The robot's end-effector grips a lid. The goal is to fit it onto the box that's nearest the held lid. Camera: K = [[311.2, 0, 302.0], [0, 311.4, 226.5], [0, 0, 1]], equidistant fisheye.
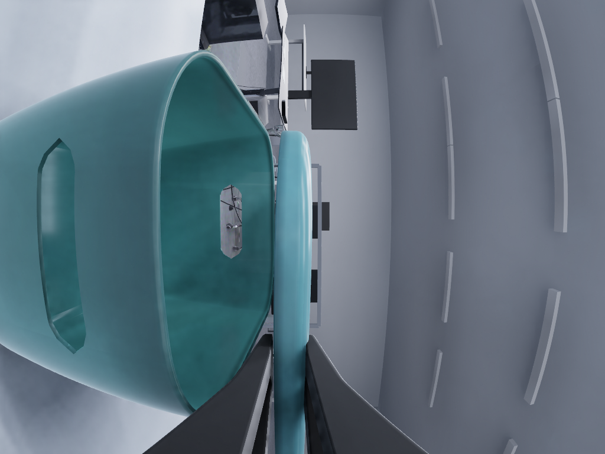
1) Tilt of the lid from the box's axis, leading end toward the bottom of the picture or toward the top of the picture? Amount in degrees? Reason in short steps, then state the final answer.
Leading end at (282,281)
10 mm back along its center line: (296,282)
If it were straight, that would be at (296,282)
The difference has a component of 0.2 px toward the bottom of the picture
At about 1.4 px/mm, that's 0.2 / 1.4 = 0.1 mm
Its tail end leans asin(0.1 / 10) = 1° that way, so its leading end points toward the top of the picture
Final answer: 1° up
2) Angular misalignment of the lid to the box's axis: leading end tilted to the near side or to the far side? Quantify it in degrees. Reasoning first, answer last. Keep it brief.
If it were straight, the lid would be seen about 84° from end-on
It's seen about 89° from end-on
Its tail end leans 89 - 84 = 5° to the far side, so its leading end points to the near side
Final answer: 5° to the near side
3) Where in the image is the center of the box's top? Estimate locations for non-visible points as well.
(249,229)
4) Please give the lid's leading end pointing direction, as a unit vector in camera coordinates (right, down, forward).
[-1.00, -0.02, -0.04]
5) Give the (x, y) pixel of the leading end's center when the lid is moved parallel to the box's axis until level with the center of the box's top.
(254,281)
